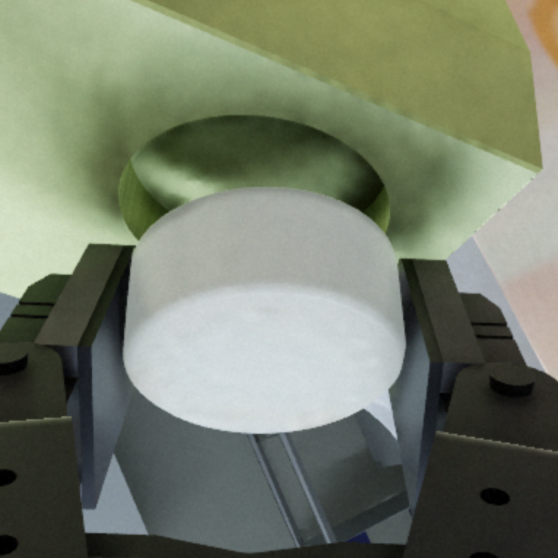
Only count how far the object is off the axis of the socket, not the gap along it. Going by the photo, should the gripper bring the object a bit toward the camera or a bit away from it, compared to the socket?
A bit toward the camera, 3.5 mm.
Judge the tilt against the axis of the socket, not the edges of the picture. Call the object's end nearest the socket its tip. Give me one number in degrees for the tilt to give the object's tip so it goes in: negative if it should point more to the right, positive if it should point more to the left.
-5°
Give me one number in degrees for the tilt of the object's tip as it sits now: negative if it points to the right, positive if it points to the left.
+5°
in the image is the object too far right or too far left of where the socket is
too far right
